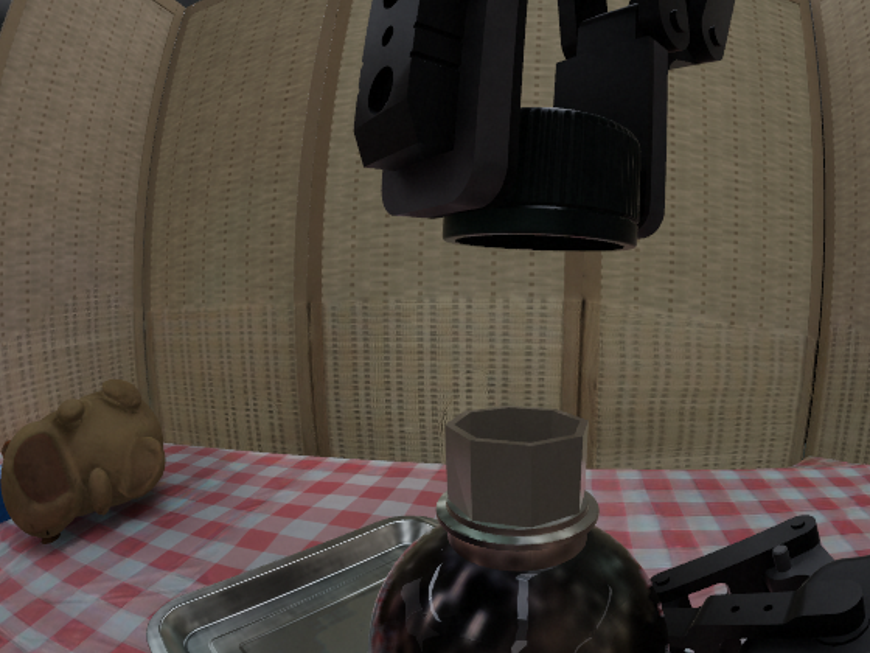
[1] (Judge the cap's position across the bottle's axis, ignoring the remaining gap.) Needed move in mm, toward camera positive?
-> -3.4 mm
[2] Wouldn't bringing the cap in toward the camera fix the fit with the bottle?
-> No
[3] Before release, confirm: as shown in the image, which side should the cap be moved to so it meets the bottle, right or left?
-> Left
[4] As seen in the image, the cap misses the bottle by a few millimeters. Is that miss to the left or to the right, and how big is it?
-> To the right, 2.7 mm
